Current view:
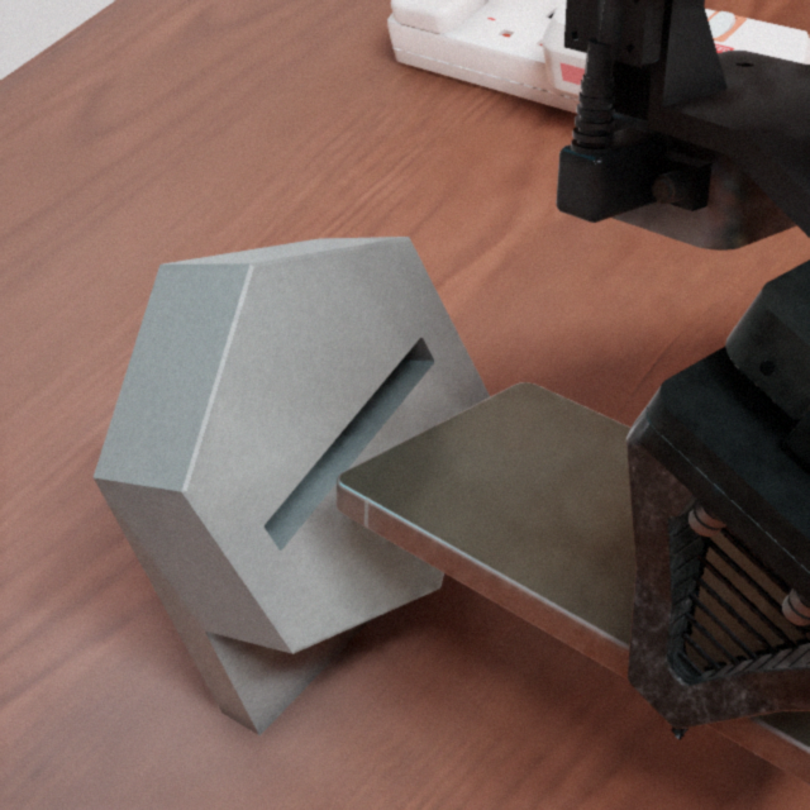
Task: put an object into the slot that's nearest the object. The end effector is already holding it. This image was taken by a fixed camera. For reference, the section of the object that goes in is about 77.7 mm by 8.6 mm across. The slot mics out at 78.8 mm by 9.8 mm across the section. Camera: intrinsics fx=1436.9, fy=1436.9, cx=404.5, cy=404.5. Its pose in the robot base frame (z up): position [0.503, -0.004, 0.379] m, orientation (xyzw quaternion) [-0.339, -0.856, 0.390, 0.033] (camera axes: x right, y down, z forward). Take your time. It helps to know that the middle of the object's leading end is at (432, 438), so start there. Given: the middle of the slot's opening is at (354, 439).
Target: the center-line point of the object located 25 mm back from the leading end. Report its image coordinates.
(503, 474)

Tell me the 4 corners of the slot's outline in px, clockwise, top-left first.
(421, 336), (435, 361), (280, 552), (263, 526)

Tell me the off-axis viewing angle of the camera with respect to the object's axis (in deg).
56

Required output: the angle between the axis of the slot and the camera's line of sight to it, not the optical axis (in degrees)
46

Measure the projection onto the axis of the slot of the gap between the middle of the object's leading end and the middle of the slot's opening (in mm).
26.1

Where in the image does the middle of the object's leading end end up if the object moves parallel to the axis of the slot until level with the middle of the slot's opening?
(362, 431)

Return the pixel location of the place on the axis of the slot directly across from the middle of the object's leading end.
(424, 446)

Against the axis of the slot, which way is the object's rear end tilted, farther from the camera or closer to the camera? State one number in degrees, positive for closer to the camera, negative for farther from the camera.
-5

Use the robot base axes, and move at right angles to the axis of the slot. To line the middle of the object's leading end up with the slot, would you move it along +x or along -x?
+x

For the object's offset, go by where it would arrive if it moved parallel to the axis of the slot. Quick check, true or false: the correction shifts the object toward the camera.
True

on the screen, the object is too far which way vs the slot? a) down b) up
b

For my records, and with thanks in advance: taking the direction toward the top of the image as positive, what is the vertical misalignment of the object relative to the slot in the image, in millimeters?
+2.4 mm

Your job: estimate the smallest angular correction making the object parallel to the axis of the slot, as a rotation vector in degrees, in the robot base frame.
[15, 3, 9]

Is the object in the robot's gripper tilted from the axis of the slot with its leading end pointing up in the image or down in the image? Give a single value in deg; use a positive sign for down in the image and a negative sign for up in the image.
-17

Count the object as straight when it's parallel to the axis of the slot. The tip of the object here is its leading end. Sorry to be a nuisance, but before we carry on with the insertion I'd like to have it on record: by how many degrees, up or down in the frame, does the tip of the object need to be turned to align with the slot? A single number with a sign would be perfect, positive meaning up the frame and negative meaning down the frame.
-17°

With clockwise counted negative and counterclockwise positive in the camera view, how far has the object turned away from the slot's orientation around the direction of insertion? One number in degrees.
-21°

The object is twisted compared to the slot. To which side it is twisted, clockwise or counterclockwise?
Clockwise

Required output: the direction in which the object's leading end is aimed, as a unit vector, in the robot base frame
[0.17, -0.99, -0.01]

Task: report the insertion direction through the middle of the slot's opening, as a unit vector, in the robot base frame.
[0.32, -0.91, -0.27]
